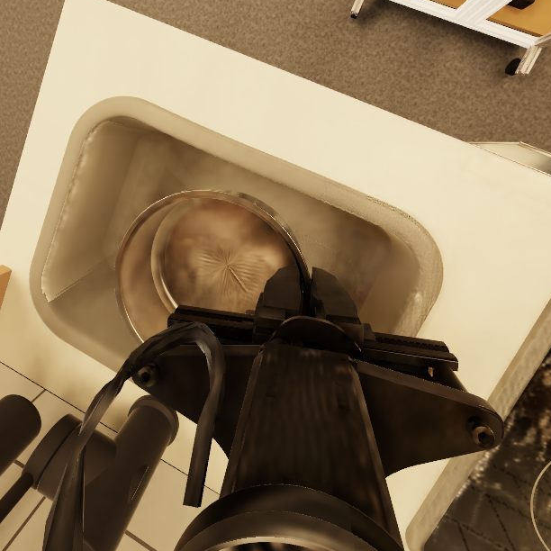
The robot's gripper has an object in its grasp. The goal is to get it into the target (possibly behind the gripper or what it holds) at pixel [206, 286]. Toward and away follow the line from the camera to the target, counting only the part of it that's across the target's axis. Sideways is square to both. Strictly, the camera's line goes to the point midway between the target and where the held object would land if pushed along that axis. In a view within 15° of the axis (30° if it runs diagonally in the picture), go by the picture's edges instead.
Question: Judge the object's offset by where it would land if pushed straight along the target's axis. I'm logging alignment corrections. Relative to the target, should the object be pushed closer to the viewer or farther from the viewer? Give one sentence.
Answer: It should be pushed farther from the viewer.
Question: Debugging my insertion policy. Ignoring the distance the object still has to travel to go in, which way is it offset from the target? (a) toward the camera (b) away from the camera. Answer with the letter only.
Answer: a
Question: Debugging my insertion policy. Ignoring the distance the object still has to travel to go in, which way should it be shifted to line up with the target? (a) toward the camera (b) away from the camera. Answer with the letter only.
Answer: b
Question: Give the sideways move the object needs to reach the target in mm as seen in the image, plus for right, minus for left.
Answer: -2 mm
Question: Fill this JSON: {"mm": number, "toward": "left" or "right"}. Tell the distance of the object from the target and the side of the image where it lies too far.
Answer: {"mm": 2, "toward": "right"}
